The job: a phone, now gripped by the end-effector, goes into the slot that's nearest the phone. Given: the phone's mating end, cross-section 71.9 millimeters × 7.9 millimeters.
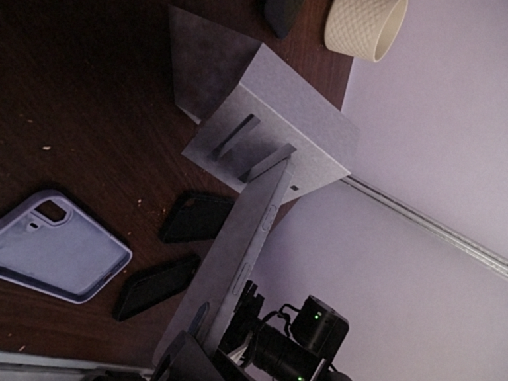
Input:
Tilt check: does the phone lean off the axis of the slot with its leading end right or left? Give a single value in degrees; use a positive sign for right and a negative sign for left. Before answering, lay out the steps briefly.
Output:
Leading end at x=268, y=174
50 mm back along its center line: x=242, y=226
If it were straight, that would be at x=247, y=228
The difference has a component of 4.6 px left
At about 1.43 px/mm, that's 4.6 / 1.43 = 3.2 mm
Its tail end leans asin(3.2 / 50) = 4° that way, so its leading end points right
=> 4
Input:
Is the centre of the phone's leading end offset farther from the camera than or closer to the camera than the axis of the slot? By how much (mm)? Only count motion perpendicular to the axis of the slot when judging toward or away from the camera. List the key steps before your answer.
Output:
Leading end at x=268, y=174, slot at x=263, y=165
Gap along the axis ≈ 3.0 mm
Pushed straight in, it lands at x=270, y=171
Its miss has a component of 3.0 px farther from the camera
Scale that way ≈ 0.76 px/mm
Offset = 3.0 / 0.76 = 3.9 mm
=> 3.9 mm farther
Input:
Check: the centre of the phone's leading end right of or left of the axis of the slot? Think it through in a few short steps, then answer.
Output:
Leading end at x=268, y=174, slot at x=263, y=165
Gap along the axis ≈ 3.0 mm
Pushed straight in, it lands at x=270, y=171
Its miss has a component of 8.0 px right
Scale that way ≈ 1.27 px/mm
Offset = 8.0 / 1.27 = 6.3 mm
=> Right
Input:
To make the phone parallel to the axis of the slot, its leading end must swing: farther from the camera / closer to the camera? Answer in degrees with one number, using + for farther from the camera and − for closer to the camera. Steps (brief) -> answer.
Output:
If it were straight, the phone would be seen about 55° from end-on
It's seen about 54° from end-on
Its tail end leans 55 - 54 = 1° closer to the camera, so its leading end points farther from the camera
=> -1
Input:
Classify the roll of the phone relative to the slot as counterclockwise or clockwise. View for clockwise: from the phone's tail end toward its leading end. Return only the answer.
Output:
Counterclockwise
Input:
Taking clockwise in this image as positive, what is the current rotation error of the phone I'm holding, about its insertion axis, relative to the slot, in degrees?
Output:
-2°
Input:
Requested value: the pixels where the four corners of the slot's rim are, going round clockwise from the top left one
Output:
x=237, y=178, x=288, y=142, x=297, y=149, x=244, y=183
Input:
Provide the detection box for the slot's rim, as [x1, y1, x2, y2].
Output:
[237, 142, 297, 183]
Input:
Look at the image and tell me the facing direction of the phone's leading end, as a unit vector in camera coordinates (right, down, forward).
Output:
[0.39, -0.76, 0.52]
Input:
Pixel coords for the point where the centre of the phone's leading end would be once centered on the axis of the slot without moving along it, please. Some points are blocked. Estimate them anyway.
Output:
x=262, y=168
